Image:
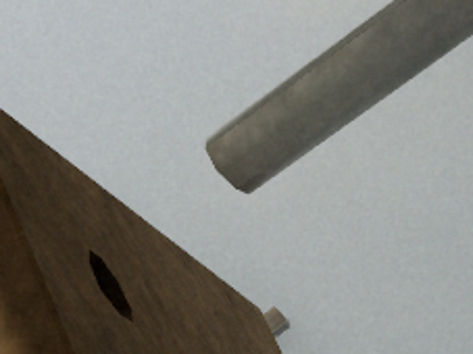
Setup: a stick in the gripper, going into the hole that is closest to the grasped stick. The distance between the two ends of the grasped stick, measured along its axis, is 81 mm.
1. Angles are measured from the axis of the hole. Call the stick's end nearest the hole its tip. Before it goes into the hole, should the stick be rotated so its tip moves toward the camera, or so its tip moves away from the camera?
It should be rotated so its tip moves toward the camera.
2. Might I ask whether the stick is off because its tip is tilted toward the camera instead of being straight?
No
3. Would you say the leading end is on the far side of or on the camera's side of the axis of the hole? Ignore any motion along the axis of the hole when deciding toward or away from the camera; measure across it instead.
camera's side
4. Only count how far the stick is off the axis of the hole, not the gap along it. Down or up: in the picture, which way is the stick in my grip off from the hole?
up
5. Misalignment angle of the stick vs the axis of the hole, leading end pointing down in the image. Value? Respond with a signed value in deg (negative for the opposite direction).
6
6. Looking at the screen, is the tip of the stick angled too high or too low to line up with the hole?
Too low
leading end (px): [226, 166]
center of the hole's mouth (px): [110, 285]
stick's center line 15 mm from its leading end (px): [344, 80]
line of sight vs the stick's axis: 73 degrees
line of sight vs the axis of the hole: 76 degrees
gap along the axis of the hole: 17 mm
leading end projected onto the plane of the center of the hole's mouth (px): [83, 248]
